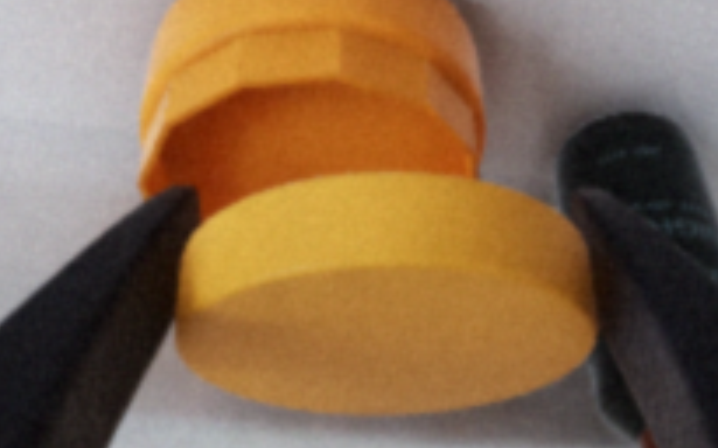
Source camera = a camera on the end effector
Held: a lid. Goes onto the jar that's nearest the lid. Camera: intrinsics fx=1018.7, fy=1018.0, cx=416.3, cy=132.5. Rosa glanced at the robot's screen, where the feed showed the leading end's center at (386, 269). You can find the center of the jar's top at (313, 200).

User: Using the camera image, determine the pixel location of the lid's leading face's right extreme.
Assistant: (584, 269)
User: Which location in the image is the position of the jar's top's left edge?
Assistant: (139, 201)
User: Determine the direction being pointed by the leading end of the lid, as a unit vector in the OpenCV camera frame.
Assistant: [-0.03, -0.84, 0.54]
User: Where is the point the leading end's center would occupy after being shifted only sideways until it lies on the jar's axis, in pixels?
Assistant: (311, 271)
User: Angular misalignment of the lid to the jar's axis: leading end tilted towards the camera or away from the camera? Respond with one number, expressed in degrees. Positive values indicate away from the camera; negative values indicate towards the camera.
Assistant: -12
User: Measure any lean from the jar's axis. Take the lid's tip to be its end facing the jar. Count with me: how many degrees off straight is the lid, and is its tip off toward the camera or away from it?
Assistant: 12 degrees, toward the camera.
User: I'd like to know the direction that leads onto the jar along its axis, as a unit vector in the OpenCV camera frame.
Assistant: [-0.05, -0.71, 0.70]
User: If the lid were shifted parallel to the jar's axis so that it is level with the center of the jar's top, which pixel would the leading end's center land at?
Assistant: (384, 199)
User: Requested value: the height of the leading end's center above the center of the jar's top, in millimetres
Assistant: 17.1 mm
